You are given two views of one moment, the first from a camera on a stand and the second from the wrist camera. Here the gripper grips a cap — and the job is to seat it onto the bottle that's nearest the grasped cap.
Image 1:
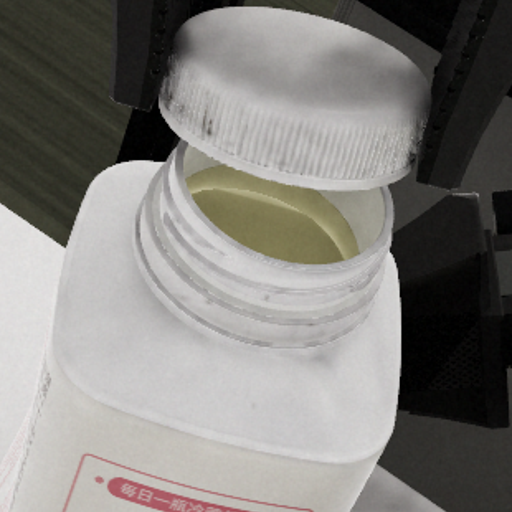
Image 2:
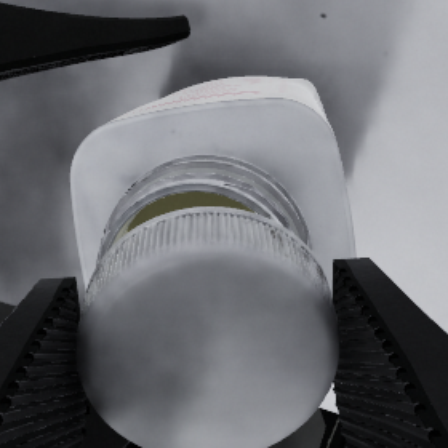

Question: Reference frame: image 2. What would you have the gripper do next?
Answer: Swing the cap's back end 11 deg left and 12 deg closer to the camera, pivoting on its leading end. Move the cap 3.7 mm left and 1.2 mm closer to the camera. Then push it straight on.
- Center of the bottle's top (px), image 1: x=285, y=184
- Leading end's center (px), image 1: x=287, y=125
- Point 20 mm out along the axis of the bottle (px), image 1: x=327, y=87
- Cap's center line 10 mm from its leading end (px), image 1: x=303, y=65
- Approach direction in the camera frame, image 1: [-0.26, 0.69, 0.67]
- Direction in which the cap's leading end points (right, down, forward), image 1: [-0.20, 0.87, 0.46]
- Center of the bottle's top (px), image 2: x=197, y=284
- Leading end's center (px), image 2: x=209, y=316
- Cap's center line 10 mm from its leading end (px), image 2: x=209, y=356
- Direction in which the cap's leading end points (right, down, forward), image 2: [-0.07, -0.36, 0.93]
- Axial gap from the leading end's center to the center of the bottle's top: 8.9 mm
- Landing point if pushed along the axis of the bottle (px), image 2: x=215, y=298
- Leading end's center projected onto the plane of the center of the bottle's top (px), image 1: x=270, y=167
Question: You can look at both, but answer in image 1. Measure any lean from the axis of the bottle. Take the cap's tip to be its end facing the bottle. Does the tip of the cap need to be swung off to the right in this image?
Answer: No.
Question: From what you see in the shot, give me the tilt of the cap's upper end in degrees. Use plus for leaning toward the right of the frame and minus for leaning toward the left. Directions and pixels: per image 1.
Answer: -7°
